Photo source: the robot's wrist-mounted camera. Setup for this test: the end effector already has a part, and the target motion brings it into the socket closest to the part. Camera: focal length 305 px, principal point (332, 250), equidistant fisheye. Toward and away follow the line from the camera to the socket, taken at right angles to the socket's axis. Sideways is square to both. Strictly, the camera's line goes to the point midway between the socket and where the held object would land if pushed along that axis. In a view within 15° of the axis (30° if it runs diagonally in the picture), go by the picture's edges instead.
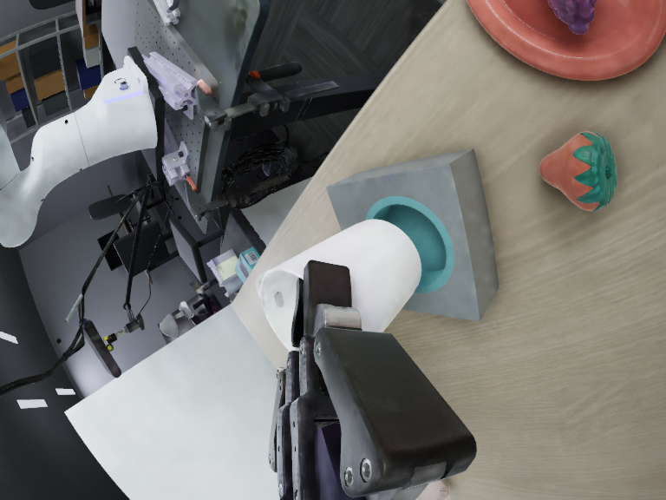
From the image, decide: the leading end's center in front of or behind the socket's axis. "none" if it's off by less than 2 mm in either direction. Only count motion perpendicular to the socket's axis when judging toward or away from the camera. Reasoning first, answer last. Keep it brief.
Leading end at (382, 260), socket at (405, 247)
Gap along the axis ≈ 19.0 mm
Pushed straight in, it lands at (396, 248)
Its miss has a component of 7.5 px away from the viewer
Scale that way ≈ 0.94 px/mm
Offset = 7.5 / 0.94 = 8.0 mm
=> Behind
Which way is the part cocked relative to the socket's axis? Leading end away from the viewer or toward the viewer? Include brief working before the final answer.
If it were straight, the part would be seen about 48° from end-on
It's seen about 43° from end-on
Its back end leans 48 - 43 = 5° toward the viewer, so its leading end points away from the viewer
=> Away
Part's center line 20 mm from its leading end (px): (367, 273)
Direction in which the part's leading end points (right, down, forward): [0.63, -0.43, 0.65]
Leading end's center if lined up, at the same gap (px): (391, 259)
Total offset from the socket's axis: 8.9 mm
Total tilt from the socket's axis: 5 deg
